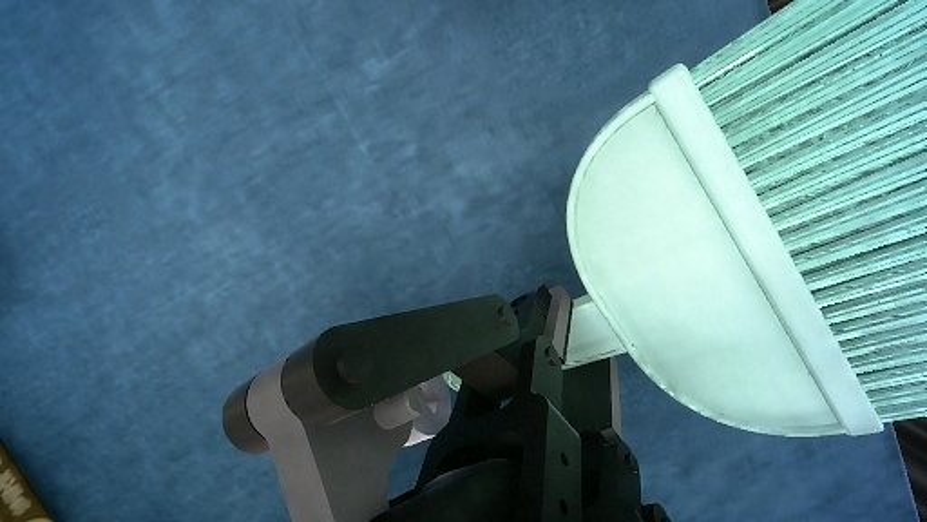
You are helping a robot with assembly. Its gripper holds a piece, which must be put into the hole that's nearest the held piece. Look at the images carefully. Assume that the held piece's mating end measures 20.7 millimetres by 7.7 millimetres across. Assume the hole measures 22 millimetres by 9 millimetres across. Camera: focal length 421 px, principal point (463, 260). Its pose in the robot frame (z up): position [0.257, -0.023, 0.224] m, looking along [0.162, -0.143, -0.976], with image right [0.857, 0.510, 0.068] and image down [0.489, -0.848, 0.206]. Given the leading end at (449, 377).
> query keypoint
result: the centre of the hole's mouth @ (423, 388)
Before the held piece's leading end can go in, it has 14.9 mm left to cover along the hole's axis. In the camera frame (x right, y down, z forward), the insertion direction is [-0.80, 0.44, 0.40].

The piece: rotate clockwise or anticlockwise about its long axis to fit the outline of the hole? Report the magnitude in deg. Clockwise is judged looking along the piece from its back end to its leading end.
0°
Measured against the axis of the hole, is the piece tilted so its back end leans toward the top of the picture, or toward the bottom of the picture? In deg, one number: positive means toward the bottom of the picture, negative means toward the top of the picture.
+2
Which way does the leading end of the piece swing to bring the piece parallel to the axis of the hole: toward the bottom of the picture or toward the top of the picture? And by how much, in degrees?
down, 2°
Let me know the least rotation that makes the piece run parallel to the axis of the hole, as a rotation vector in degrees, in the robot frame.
[-8, 5, -2]
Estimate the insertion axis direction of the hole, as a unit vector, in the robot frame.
[-0.41, -0.84, -0.35]
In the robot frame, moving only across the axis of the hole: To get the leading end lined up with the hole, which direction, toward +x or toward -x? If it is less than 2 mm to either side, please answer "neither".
neither
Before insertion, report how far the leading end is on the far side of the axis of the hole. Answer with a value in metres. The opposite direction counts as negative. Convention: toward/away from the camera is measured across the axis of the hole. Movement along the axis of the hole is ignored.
-0.0003
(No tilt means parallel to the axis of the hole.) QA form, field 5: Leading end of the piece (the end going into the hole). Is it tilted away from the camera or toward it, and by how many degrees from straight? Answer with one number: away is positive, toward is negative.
10°
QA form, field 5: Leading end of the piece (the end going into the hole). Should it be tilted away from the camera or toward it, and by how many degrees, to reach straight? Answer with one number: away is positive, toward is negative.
-10°
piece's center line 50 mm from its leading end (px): (544, 343)
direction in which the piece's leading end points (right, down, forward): [-0.73, 0.40, 0.55]
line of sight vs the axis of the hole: 54°
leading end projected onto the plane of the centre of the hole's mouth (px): (423, 388)
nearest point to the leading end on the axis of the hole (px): (449, 377)
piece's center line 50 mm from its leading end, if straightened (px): (550, 334)
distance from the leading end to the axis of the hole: 0.0004 m
